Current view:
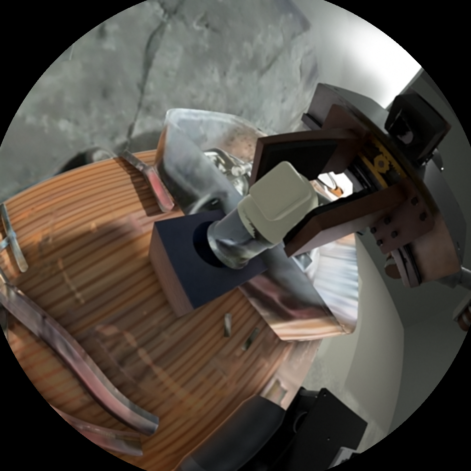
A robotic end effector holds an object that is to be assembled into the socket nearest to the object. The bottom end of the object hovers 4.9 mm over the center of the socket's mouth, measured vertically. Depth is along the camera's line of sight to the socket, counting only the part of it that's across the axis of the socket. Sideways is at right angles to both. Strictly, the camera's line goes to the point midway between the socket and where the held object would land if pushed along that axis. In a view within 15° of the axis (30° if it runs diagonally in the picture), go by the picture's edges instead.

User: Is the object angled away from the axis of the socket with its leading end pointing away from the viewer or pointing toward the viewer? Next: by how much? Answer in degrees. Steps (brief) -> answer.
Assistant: If it were straight, the object would be seen about 41° from end-on
It's seen about 58° from end-on
Its tail end leans 58 - 41 = 17° away from the viewer, so its leading end points toward the viewer
=> 17° toward
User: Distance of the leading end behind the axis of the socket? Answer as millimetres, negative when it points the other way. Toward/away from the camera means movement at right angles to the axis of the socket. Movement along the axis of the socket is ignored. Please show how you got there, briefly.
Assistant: Leading end at (228, 245), socket at (218, 242)
Gap along the axis ≈ 4.9 mm
Pushed straight in, it lands at (223, 249)
Its miss has a component of 1.6 px toward the viewer
Scale that way ≈ 1.64 px/mm
Offset = 1.6 / 1.64 = 1.0 mm
=> -1.0
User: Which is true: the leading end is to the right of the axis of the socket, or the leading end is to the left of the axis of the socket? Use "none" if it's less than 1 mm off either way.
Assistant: Right
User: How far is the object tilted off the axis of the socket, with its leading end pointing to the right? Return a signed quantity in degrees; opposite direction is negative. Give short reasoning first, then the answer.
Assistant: Leading end at (228, 245)
30 mm back along its center line: (282, 205)
If it were straight, that would be at (269, 202)
The difference has a component of 13.0 px to the right
At about 2.78 px/mm, that's 13.0 / 2.78 = 4.7 mm
Its tail end leans asin(4.7 / 30) = 9° that way, so its leading end points to the left
=> -9
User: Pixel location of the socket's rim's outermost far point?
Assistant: (231, 229)
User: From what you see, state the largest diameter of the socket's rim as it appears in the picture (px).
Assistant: 53
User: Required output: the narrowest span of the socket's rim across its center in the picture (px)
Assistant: 41
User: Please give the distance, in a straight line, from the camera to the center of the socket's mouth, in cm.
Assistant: 8.3 cm
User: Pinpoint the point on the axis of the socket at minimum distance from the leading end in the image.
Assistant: (222, 237)
